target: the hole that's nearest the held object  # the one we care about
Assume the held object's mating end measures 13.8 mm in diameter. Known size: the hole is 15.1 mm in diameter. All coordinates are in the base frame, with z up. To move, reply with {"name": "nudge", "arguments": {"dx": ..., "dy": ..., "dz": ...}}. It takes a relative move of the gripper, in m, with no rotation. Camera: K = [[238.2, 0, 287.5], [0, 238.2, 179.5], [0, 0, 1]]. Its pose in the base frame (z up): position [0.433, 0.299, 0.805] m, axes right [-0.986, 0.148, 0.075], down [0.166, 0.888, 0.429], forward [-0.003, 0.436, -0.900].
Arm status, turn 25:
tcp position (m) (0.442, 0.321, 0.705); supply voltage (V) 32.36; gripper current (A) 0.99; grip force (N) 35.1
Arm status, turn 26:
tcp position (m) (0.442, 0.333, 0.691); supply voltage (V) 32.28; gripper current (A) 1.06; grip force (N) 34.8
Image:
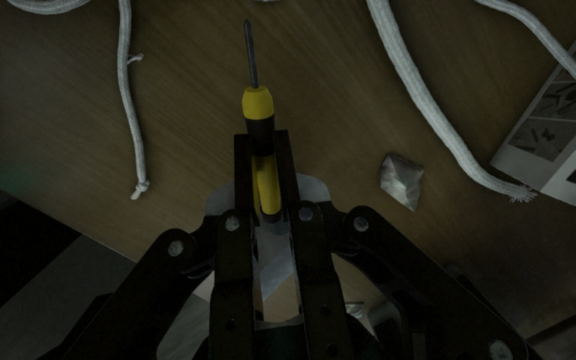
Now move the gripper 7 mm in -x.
{"name": "nudge", "arguments": {"dx": -0.007, "dy": 0.000, "dz": 0.000}}
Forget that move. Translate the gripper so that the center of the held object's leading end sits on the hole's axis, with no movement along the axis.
{"name": "nudge", "arguments": {"dx": -0.004, "dy": 0.001, "dz": 0.001}}
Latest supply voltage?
32.28 V
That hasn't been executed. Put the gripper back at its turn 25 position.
{"name": "nudge", "arguments": {"dx": 0.000, "dy": -0.012, "dz": 0.014}}
